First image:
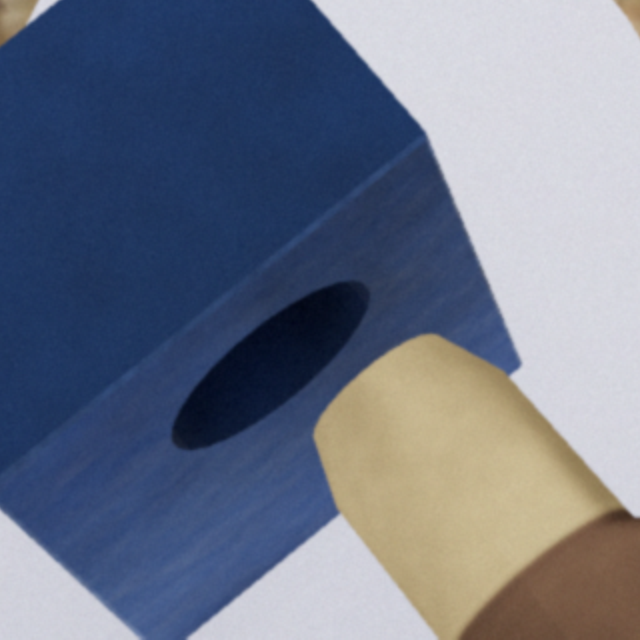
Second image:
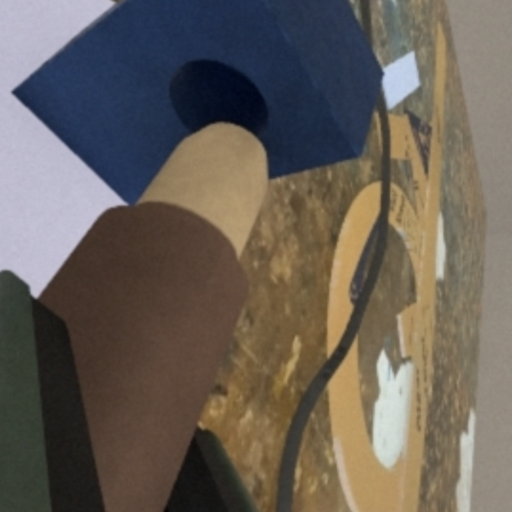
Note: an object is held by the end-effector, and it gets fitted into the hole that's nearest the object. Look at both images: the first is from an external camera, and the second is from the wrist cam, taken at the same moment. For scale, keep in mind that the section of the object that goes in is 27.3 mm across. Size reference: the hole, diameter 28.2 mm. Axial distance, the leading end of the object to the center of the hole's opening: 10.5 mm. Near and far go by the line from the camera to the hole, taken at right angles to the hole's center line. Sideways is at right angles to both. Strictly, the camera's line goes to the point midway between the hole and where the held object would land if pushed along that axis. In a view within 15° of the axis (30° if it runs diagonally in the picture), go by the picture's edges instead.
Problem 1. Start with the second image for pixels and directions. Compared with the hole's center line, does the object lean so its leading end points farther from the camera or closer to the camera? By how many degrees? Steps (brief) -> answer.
Leading end at (234, 148)
50 mm back along its center line: (135, 327)
If it were straight, that would be at (136, 327)
The difference has a component of 1.0 px farther from the camera
At about 1.67 px/mm, that's 1.0 / 1.67 = 0.6 mm
Its back end leans asin(0.6 / 50) = 1° that way, so its leading end points closer to the camera
Final answer: 1° closer
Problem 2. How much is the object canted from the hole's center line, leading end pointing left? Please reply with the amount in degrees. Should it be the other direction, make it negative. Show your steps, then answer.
Leading end at (234, 148)
50 mm back along its center line: (135, 327)
If it were straight, that would be at (136, 327)
The difference has a component of 0.7 px left
At about 5.45 px/mm, that's 0.7 / 5.45 = 0.1 mm
Its back end leans asin(0.1 / 50) = 0° that way
Final answer: 0
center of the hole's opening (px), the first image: (271, 366)
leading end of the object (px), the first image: (371, 381)
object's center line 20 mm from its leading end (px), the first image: (484, 516)
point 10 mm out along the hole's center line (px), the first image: (325, 431)
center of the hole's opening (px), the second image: (217, 107)
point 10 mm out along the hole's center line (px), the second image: (202, 131)
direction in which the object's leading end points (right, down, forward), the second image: [0.35, -0.73, 0.59]
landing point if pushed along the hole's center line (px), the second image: (248, 123)
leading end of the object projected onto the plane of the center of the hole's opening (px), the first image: (314, 312)
